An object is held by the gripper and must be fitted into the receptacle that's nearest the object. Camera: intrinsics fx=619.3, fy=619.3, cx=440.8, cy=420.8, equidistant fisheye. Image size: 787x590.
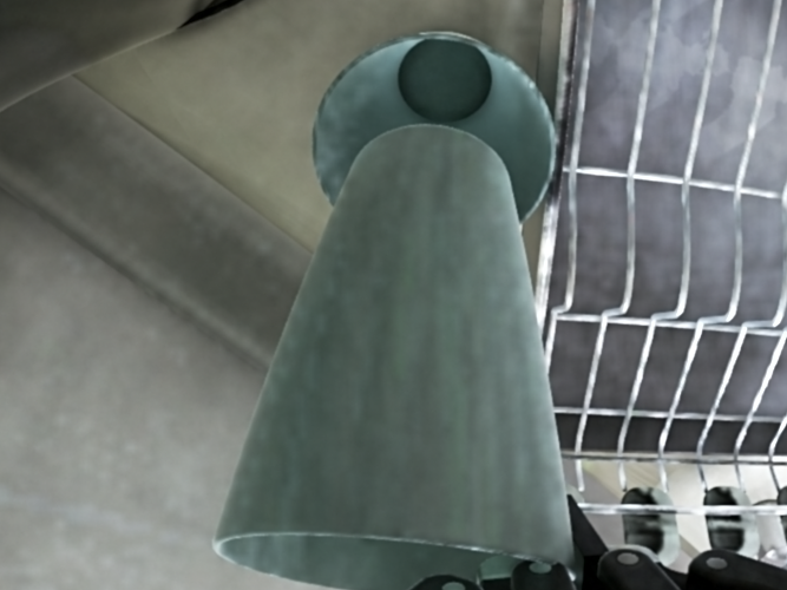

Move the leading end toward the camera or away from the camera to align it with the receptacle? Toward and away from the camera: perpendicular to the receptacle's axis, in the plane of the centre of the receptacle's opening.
toward

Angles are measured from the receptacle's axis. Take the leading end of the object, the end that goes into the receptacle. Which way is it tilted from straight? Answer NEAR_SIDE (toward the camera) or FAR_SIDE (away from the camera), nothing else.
NEAR_SIDE

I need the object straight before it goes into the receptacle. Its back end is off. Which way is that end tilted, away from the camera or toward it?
Away from the camera.

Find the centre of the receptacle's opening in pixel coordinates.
(432, 152)

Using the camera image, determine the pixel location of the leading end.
(430, 179)

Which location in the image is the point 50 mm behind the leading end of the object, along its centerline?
(417, 297)

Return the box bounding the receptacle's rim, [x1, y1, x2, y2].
[316, 39, 550, 253]

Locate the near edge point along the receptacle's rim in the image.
(450, 39)

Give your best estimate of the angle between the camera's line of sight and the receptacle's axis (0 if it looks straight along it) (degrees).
19°

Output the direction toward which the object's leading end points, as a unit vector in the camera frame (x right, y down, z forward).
[0.07, -0.92, 0.39]

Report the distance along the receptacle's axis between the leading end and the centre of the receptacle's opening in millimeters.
16 mm

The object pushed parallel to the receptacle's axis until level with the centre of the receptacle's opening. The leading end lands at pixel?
(432, 163)
